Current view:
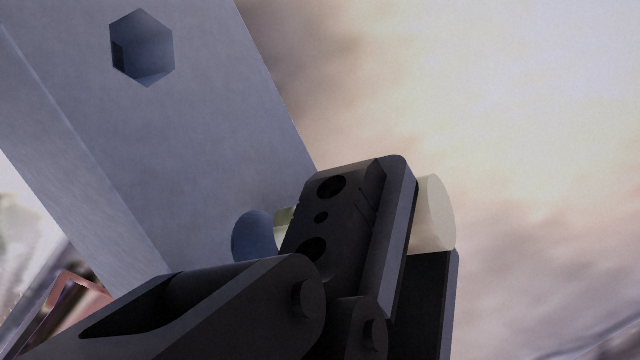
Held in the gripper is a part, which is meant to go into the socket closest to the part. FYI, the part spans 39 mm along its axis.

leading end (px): (290, 237)
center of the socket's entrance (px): (260, 247)
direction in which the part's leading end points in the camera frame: [-0.86, 0.18, 0.48]
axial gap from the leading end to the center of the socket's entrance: 11.0 mm
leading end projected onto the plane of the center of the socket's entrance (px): (261, 234)
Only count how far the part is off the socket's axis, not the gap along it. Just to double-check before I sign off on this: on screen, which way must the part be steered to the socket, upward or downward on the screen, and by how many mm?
Downward, 3.3 mm
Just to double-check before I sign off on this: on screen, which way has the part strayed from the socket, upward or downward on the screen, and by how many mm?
Upward, 3.3 mm
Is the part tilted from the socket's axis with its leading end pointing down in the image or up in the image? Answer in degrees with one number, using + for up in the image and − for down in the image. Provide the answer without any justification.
-12.6
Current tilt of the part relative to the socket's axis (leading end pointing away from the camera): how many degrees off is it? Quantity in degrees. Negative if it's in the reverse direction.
-13.2
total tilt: 18.2 deg
